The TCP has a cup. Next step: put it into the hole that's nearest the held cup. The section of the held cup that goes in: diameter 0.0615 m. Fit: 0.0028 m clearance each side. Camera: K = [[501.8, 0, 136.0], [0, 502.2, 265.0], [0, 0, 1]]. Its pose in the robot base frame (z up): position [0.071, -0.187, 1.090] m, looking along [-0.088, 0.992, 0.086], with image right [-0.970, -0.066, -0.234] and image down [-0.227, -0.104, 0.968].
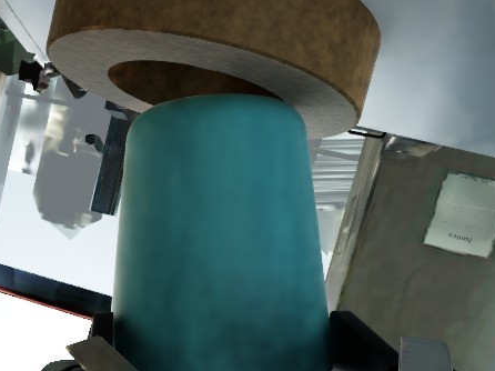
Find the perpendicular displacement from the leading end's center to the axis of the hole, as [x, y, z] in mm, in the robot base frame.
[4.1, 16.6, 0.0]
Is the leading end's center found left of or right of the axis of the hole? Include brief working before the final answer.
Leading end at (213, 108), hole at (197, 97)
Gap along the axis ≈ 6.6 mm
Pushed straight in, it lands at (218, 88)
Its miss has a component of 18.5 px right
Scale that way ≈ 2.88 px/mm
Offset = 18.5 / 2.88 = 6.4 mm
So: right
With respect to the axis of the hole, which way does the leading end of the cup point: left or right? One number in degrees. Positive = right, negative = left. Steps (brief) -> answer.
Leading end at (213, 108)
50 mm back along its center line: (215, 258)
If it were straight, that would be at (177, 254)
The difference has a component of 38.0 px right
At about 2.94 px/mm, that's 38.0 / 2.94 = 12.9 mm
Its rear end leans asin(12.9 / 50) = 15° that way, so its leading end points left
So: -15
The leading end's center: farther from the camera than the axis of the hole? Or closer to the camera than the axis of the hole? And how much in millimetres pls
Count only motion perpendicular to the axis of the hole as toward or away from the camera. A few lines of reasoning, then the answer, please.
Leading end at (213, 108), hole at (197, 97)
Gap along the axis ≈ 6.6 mm
Pushed straight in, it lands at (218, 88)
Its miss has a component of 12.7 px closer to the camera
Scale that way ≈ 0.8 px/mm
Offset = 12.7 / 0.8 = 15.9 mm
So: 15.9 mm closer
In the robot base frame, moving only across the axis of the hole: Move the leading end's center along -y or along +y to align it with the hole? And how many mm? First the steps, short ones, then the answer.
Move right ≈ -6.4 mm, along [-0.99, -0.14, 0.00]
Move farther from the camera ≈ 15.8 mm, along [-0.14, 0.99, 0.00]
y: -6.4 × -0.14 + 15.8 × 0.99 = 16.5 mm
So: 16.5 mm +y
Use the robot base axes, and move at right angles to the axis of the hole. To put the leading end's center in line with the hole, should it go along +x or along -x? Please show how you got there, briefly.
Move right ≈ -6.4 mm, along [-0.99, -0.14, 0.00]
Move farther from the camera ≈ 15.8 mm, along [-0.14, 0.99, 0.00]
x: -6.4 × -0.99 + 15.8 × -0.14 = 4.1 mm
So: +x
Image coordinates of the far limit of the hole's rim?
(193, 117)
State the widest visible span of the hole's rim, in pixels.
187
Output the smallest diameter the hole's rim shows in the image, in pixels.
51
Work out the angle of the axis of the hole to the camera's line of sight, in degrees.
75
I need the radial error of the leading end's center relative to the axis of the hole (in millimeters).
17.0
